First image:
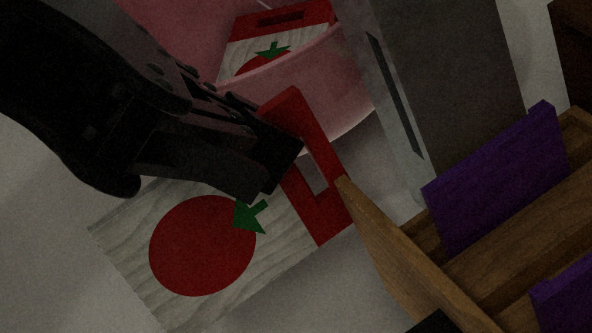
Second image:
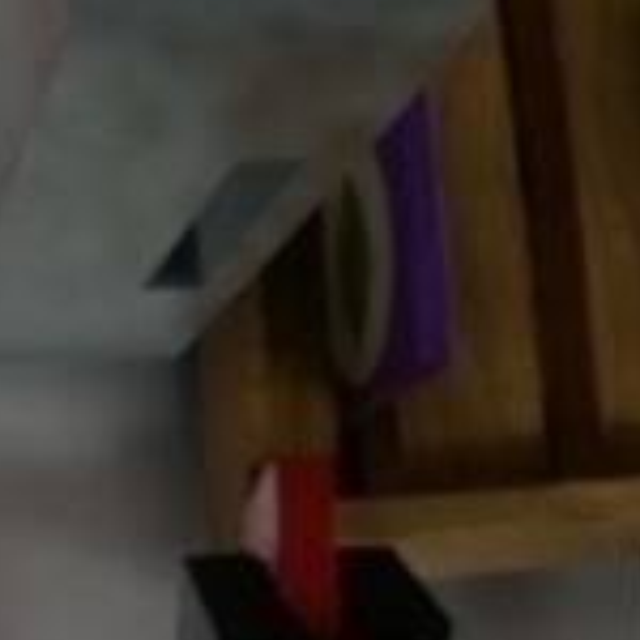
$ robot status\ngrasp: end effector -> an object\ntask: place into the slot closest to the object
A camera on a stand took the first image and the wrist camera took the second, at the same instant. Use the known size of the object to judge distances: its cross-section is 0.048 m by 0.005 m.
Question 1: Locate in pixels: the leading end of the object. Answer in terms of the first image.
(332, 150)
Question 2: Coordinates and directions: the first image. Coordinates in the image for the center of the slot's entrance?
(396, 98)
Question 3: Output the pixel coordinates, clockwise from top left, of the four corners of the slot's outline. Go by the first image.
(365, 30), (377, 39), (424, 160), (413, 150)
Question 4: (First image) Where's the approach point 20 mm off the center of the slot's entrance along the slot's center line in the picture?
(342, 135)
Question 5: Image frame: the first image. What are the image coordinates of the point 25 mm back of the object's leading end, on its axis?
(263, 199)
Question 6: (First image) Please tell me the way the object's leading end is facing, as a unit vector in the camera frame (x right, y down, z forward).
[0.81, -0.57, 0.12]
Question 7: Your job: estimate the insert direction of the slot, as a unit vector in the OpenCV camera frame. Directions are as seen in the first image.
[0.82, -0.56, 0.14]
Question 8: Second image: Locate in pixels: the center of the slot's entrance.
(216, 231)
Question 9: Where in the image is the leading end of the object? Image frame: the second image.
(281, 484)
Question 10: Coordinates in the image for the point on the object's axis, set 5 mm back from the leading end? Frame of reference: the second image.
(284, 535)
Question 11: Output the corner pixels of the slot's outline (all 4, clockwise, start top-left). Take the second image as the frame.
(235, 160), (309, 158), (200, 288), (139, 290)
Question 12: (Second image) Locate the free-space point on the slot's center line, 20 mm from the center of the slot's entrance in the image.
(228, 428)
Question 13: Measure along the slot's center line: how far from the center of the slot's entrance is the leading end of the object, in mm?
26 mm
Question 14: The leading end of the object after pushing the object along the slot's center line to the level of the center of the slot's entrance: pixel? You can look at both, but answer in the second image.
(265, 226)
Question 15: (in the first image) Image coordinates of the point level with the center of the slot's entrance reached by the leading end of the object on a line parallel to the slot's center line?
(403, 101)
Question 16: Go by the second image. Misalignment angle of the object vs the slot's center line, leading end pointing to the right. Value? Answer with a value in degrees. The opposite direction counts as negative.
1
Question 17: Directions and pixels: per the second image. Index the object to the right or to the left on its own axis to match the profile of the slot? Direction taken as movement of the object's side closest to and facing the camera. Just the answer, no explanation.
Right
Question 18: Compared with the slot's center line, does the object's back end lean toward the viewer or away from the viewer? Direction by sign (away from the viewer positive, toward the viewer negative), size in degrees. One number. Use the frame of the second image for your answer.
1
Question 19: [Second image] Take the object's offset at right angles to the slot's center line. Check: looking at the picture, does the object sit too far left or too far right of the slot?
Too far right
